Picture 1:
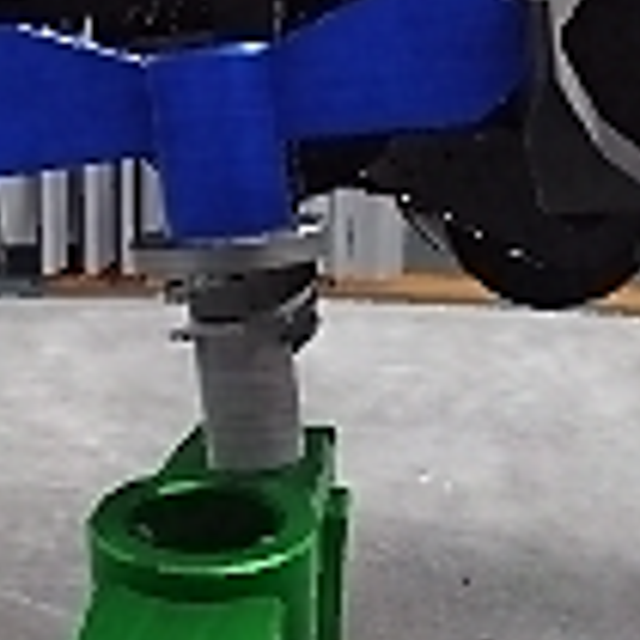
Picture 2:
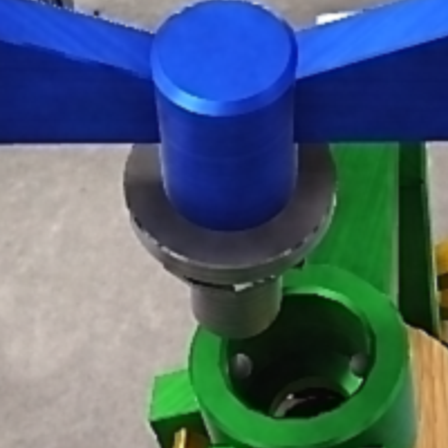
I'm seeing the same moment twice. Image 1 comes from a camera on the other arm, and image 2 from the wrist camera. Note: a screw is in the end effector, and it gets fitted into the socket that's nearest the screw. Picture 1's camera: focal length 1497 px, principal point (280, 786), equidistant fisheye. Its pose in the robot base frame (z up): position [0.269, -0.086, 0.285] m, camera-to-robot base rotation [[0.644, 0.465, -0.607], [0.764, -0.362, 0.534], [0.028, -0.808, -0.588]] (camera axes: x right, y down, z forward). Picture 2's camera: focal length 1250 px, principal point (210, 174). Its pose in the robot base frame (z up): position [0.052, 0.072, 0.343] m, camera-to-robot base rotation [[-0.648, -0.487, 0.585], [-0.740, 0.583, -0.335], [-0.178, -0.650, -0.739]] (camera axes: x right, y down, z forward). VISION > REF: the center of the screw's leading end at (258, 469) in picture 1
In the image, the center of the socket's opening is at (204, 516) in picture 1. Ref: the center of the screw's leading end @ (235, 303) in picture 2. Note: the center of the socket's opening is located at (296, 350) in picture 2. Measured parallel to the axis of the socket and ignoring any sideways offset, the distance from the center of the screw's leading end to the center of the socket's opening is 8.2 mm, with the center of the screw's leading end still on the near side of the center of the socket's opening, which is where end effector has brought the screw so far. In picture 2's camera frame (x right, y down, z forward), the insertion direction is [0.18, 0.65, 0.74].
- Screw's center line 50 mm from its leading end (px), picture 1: (209, 67)
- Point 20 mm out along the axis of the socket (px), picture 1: (204, 371)
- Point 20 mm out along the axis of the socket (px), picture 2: (275, 261)
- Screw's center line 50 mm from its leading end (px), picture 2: (224, 64)
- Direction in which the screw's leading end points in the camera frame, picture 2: [0.04, 0.56, 0.83]
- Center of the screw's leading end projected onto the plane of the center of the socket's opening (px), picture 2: (245, 337)
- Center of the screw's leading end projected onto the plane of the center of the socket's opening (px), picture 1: (256, 527)
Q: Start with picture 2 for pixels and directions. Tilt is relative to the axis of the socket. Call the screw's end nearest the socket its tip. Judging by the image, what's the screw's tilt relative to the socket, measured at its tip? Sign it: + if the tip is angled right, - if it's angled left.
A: -6.5°
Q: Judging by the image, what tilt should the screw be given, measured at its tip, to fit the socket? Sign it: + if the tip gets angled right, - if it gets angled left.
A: 6.5°
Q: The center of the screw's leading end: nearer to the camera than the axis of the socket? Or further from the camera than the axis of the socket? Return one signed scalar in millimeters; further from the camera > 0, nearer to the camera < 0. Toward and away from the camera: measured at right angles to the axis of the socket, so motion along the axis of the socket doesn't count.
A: +4.0
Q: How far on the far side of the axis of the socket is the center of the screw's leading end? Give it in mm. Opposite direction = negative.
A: +4.0
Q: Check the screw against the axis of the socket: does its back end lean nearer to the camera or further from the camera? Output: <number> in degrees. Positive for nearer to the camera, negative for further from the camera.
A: +8.6
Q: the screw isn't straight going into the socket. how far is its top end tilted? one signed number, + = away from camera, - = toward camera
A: -8.6°
